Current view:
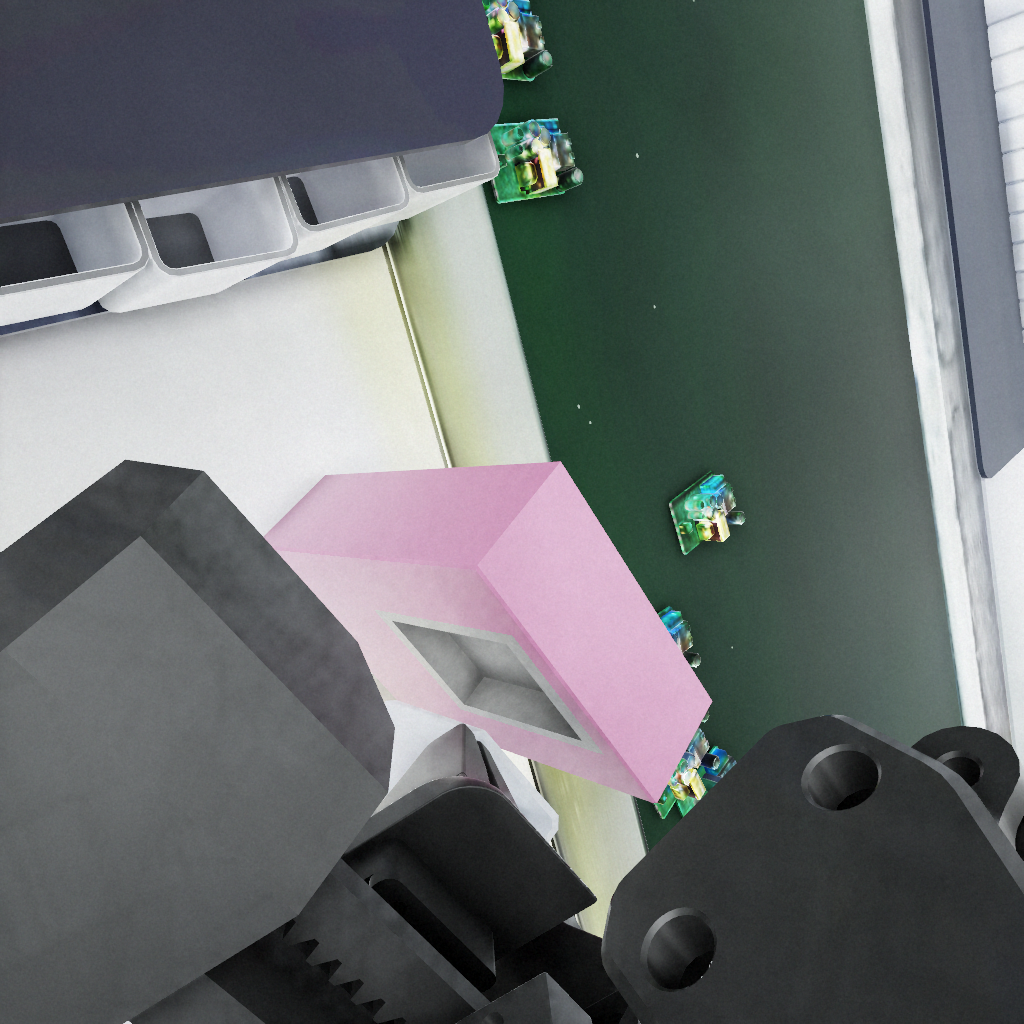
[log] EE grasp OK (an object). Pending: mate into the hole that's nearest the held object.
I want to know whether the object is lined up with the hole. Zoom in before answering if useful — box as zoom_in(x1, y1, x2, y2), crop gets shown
zoom_in(340, 540, 710, 910)
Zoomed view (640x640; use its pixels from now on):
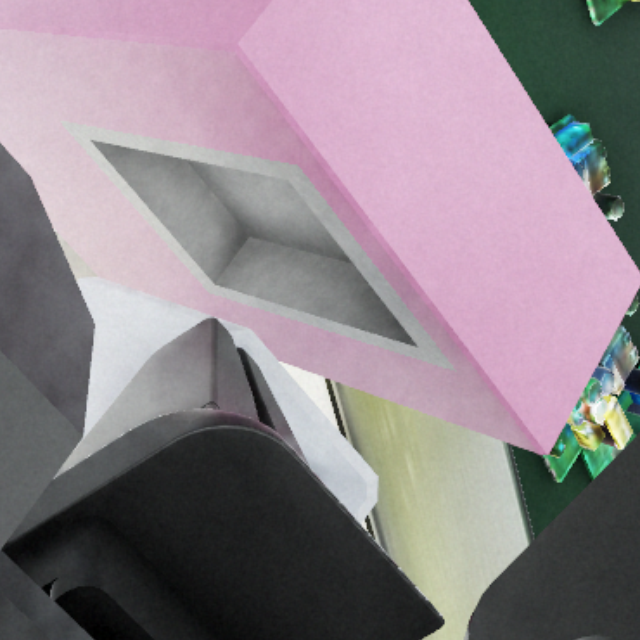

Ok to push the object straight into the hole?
Not yet. Tilt the object's rear end 4.0° right, pivoting on its leading end. Roll it 7.5° clockwise, as seen from its rear end. Shift the object 9.3 mm left and 10.6 mm to the near side. Then push it straight in.

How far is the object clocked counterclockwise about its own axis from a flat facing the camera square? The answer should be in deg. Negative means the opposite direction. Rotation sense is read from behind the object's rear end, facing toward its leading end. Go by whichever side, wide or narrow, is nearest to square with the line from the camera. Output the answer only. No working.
-31.4

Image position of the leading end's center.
(228, 369)

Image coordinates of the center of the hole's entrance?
(246, 238)

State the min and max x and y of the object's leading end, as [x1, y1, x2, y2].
[93, 270, 383, 483]

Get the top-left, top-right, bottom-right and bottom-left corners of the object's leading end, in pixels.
(93, 270), (244, 321), (383, 483), (216, 407)

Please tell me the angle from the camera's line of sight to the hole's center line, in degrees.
72.0°

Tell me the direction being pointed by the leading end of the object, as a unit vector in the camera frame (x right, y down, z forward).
[0.61, -0.65, 0.45]

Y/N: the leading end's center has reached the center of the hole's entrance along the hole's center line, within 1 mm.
No

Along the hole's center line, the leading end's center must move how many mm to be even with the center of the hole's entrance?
14.8 mm

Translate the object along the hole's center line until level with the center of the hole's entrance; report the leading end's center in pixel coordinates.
(282, 292)

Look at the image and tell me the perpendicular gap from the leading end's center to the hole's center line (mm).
14.1 mm
